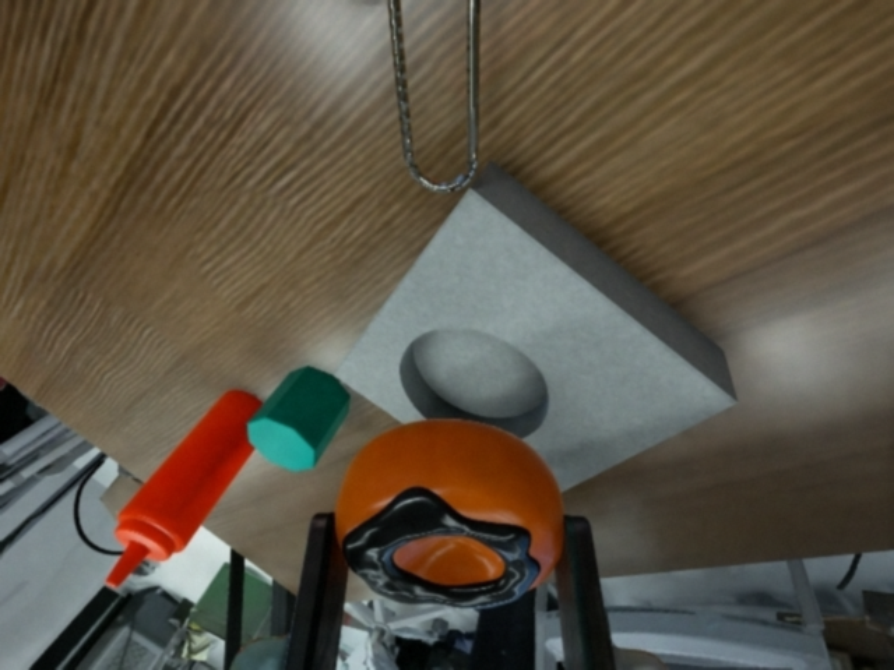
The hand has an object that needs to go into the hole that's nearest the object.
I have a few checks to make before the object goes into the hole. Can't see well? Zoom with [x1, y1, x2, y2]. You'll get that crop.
[170, 170, 670, 670]
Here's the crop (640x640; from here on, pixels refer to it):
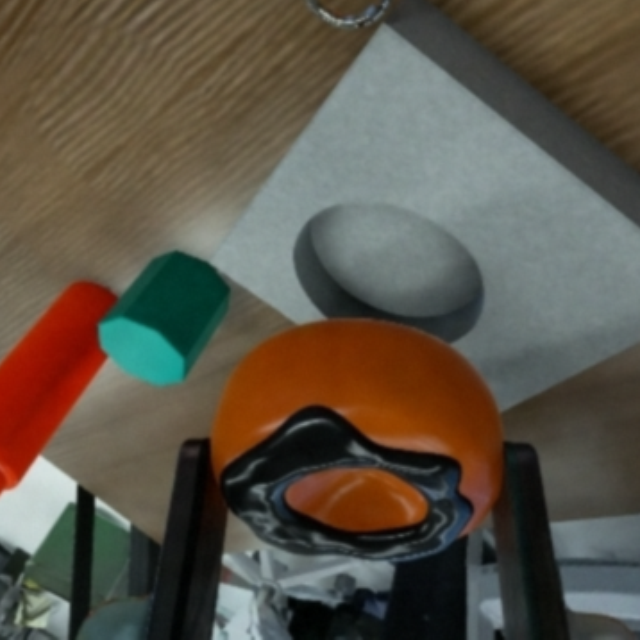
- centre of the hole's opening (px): x=385, y=282
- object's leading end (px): x=360, y=395
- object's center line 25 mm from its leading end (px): x=357, y=506
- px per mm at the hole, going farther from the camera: 2.2
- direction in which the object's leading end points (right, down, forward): [0.03, -0.61, 0.79]
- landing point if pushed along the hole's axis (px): x=410, y=247
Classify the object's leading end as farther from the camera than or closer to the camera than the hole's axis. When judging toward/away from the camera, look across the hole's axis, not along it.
closer
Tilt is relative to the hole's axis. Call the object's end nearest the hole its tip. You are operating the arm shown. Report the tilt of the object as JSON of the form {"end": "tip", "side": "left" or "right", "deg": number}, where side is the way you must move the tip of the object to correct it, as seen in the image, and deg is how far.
{"end": "tip", "side": "right", "deg": 15}
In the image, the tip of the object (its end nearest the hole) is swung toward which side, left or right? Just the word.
left
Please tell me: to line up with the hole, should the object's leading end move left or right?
left
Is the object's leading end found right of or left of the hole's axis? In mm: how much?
right, 4 mm
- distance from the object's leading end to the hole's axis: 18 mm
